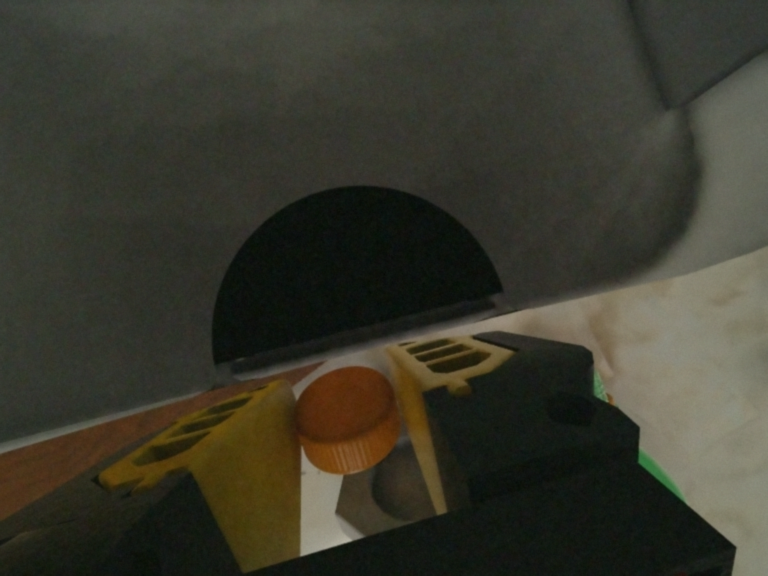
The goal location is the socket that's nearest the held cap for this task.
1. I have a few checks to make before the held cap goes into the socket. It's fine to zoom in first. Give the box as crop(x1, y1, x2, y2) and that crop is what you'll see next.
crop(230, 266, 540, 576)
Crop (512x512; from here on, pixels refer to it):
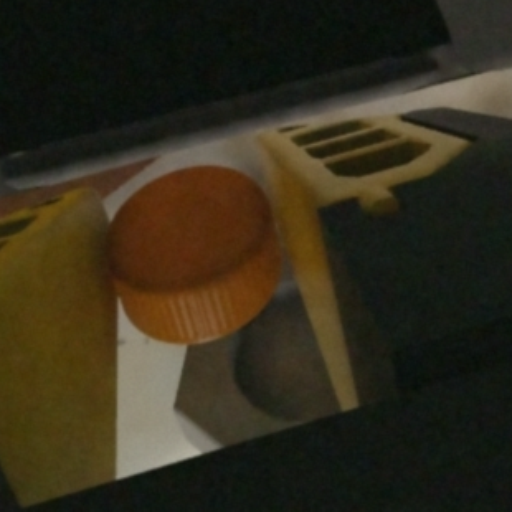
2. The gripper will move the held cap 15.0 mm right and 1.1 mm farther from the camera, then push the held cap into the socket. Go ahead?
Not yet. Swing the held cap's rear end 4° closer to the camera, pivoting on its leading end. Then make that move, and guide it straight in.
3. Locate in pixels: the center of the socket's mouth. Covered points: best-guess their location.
(299, 343)
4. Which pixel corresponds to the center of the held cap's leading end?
(201, 269)
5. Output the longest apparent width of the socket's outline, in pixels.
147 px
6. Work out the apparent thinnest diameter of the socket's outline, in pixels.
141 px
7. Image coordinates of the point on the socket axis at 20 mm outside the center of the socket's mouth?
(287, 285)
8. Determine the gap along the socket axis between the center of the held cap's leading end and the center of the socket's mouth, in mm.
33.4 mm
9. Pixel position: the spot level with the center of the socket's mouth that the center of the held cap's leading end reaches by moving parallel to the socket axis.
(233, 370)
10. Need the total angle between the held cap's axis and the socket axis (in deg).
4°
